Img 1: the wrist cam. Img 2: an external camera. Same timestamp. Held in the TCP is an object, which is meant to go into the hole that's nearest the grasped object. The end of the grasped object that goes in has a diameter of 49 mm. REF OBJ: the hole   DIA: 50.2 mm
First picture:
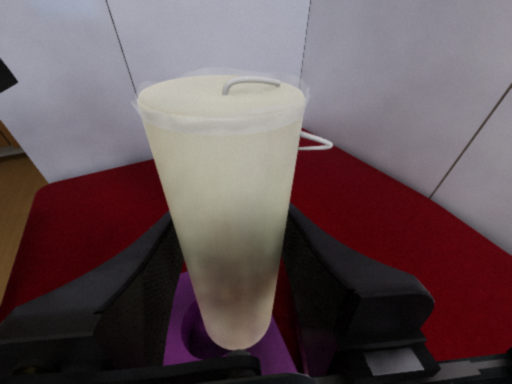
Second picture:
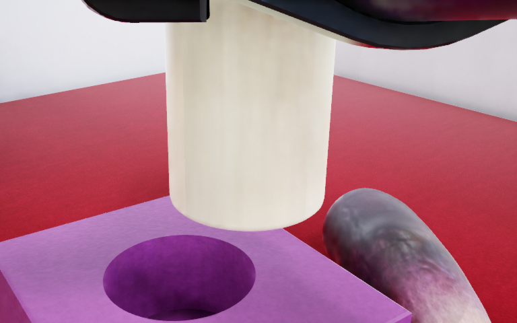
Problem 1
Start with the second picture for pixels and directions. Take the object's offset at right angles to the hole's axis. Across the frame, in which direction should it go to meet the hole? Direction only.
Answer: left
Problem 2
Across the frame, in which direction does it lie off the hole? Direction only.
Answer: right
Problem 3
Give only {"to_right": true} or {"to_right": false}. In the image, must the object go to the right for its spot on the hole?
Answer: {"to_right": false}
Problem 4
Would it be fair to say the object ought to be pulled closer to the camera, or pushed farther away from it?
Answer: pulled
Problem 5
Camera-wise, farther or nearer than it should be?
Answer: Farther
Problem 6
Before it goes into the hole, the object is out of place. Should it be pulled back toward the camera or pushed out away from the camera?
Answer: Pulled back
